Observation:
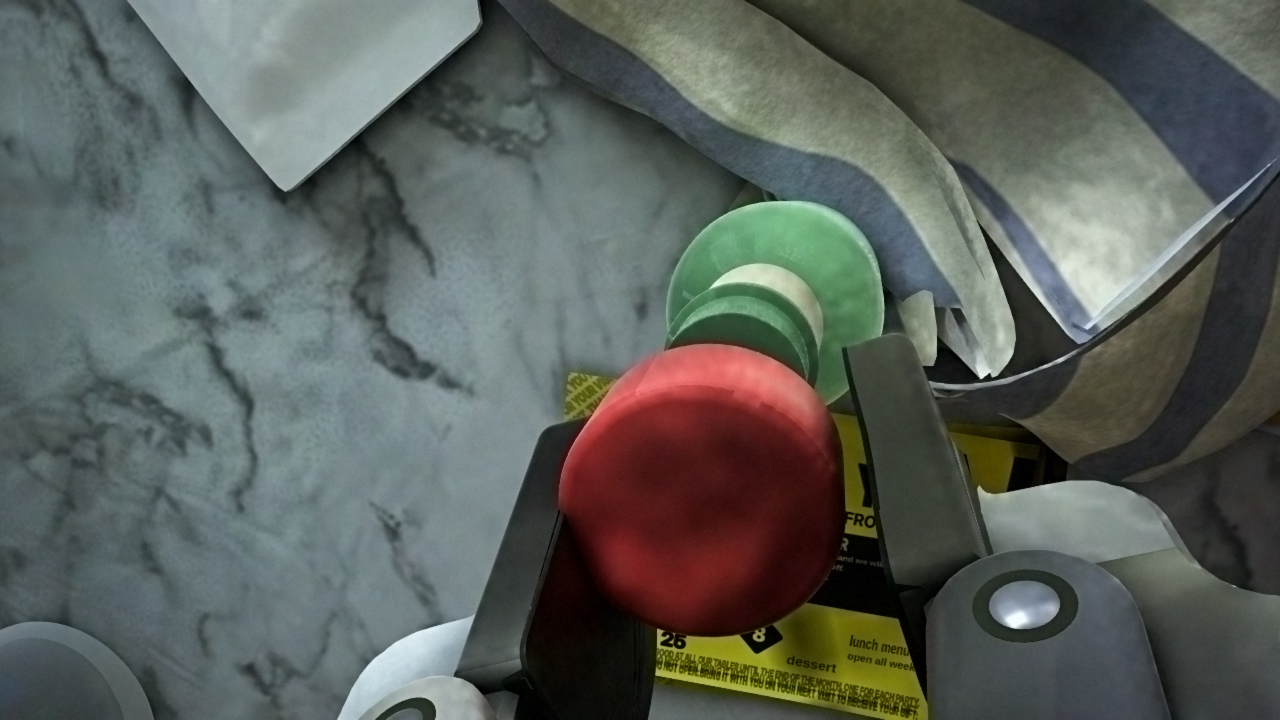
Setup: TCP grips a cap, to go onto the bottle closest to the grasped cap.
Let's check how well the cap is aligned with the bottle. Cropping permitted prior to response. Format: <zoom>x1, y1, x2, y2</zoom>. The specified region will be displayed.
<zoom>520, 220, 1000, 700</zoom>
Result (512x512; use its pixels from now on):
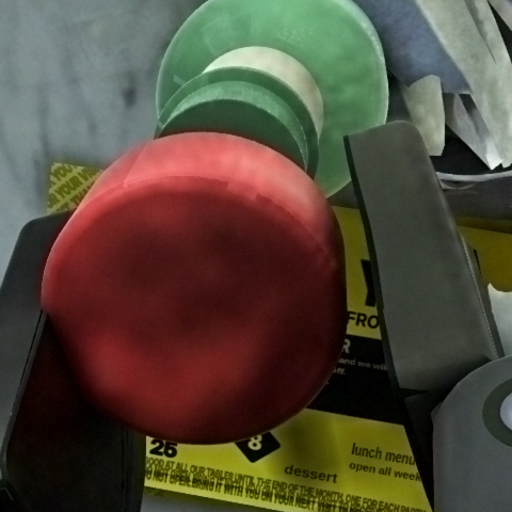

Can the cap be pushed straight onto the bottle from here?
No. Tilt the cap's back end 7 degrees up in the image, pivoting on its leading end. Then guide it straight on.

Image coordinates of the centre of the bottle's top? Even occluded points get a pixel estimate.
(224, 178)

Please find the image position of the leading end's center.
(205, 258)

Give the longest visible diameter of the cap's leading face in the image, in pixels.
273

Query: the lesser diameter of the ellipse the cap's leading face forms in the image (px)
242

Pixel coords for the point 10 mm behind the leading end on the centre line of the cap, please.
(193, 304)

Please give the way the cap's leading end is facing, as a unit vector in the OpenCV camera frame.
[0.18, -0.30, 0.94]

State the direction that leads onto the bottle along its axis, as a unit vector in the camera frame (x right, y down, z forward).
[0.16, -0.18, 0.97]

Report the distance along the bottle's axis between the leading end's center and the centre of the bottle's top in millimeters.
Hard to tell from nearly end-on: about 27 to 41 mm. A side view would settle it.

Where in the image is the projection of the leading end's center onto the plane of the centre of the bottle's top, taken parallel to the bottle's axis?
(227, 179)

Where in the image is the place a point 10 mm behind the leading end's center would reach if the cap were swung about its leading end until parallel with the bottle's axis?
(196, 291)
